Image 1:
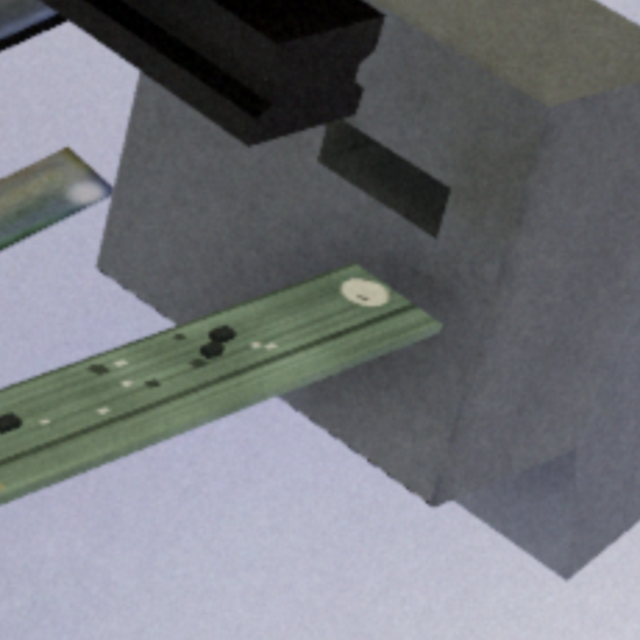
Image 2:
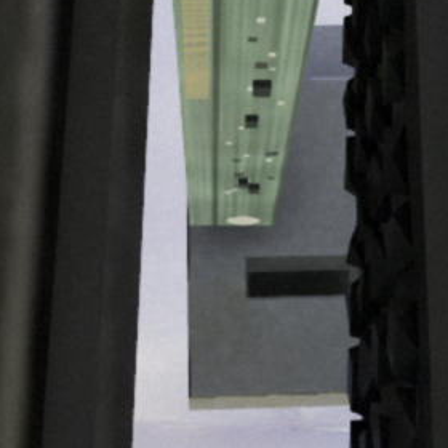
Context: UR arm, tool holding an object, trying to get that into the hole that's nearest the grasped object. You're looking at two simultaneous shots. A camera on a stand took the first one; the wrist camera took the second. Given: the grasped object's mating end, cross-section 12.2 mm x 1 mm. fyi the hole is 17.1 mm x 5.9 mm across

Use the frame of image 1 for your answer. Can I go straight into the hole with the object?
No. Move the object 12.1 mm toward the top of the picture and 3.5 mm away from the viewer. Then push it straight in.
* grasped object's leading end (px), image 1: (396,296)
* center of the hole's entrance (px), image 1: (383,174)
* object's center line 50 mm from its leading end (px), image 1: (32,433)
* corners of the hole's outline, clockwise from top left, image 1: (330,111), (451,188), (436,239), (317,161)
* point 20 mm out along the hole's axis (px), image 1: (249,214)
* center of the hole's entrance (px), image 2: (303,275)
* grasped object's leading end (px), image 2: (231,222)
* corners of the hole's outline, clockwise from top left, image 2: (245,257), (359,254), (361,294), (246,297)
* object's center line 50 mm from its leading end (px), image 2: (238,118)
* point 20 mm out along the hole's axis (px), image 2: (315,250)
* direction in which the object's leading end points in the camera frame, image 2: [-0.05, 0.39, 0.92]
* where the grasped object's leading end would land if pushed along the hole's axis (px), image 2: (230,232)
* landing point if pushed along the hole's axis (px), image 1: (442,281)
